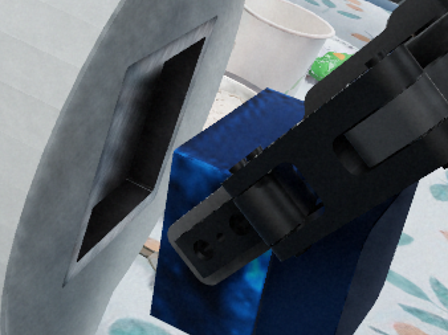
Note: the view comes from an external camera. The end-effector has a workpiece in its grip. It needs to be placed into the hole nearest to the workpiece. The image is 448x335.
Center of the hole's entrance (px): (143, 145)
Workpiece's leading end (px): (210, 199)
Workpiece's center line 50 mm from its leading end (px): (344, 257)
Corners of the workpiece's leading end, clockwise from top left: (173, 150), (268, 86), (237, 235), (149, 316)
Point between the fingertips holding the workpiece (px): (246, 207)
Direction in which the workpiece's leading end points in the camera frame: [-0.86, -0.39, 0.32]
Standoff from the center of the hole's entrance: 27 mm
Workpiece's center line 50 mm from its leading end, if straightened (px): (344, 263)
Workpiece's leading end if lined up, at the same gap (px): (215, 180)
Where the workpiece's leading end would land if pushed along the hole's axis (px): (140, 165)

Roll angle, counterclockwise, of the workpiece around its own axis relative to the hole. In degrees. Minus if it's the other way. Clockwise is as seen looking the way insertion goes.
6

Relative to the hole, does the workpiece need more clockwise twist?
Yes.

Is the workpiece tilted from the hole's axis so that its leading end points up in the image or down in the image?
Down

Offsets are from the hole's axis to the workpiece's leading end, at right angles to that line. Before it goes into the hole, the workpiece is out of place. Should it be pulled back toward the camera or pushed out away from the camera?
Pulled back

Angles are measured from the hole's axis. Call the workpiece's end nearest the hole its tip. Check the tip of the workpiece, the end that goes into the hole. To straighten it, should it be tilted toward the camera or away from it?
Toward the camera
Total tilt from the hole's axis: 12 degrees
